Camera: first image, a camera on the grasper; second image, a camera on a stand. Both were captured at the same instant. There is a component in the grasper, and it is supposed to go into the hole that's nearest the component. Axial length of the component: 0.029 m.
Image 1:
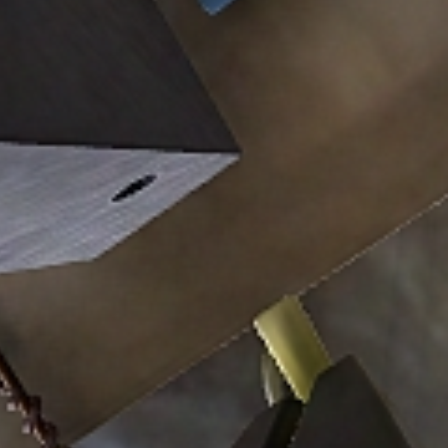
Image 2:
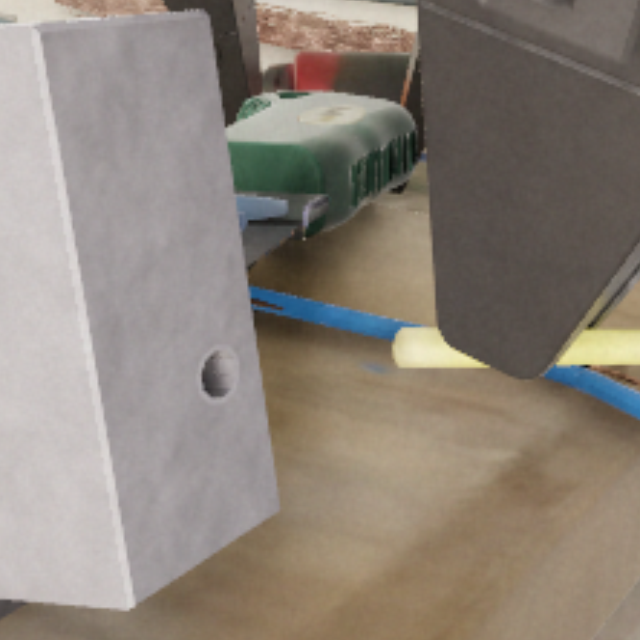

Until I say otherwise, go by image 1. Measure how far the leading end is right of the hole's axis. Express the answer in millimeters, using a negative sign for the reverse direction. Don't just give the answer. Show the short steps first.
Leading end at (273, 306), hole at (135, 187)
Gap along the axis ≈ 17.0 mm
Pushed straight in, it lands at (185, 149)
Its miss has a component of 61.8 px right
Scale that way ≈ 10.24 px/mm
Offset = 61.8 / 10.24 = 6.0 mm
Answer: +6.0

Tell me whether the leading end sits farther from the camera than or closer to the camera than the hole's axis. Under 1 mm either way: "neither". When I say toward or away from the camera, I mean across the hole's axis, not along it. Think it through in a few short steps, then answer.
Image 1: leading end at (273, 306), hole at (135, 187)
Image 2: leading end at (404, 347), hole at (218, 374)
Let g be the gap along the axis, d the offset away from image 1's camera, and s the offset to the right in image 1
s ≈ 6.0 mm
In image 1 it looks 15.8 mm out along the axis: 0.98 g + 0.22 d - 0.01 s = 15.8
In image 2 it looks -3.1 mm across the axis (down is positive): 1.0 d + 0.03 s = -3.1
Solving: g = 16.9 mm, d = -3.3 mm
Answer: closer

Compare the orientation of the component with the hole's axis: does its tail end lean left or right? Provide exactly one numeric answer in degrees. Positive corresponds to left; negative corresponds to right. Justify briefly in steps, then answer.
Leading end at (273, 306)
10 mm back along its center line: (330, 408)
If it were straight, that would be at (330, 408)
The difference has a component of 0.0 px right
At about 11.39 px/mm, that's 0.0 / 11.39 = 0.0 mm
Its tail end leans asin(0.0 / 10) = 0° that way
Answer: 0

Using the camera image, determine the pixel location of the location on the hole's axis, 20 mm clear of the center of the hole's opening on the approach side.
(234, 373)

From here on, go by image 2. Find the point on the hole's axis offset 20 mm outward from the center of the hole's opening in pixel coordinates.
(395, 378)

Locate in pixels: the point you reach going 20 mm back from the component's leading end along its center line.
(587, 346)

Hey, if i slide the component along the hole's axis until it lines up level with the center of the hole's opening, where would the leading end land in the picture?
(260, 344)
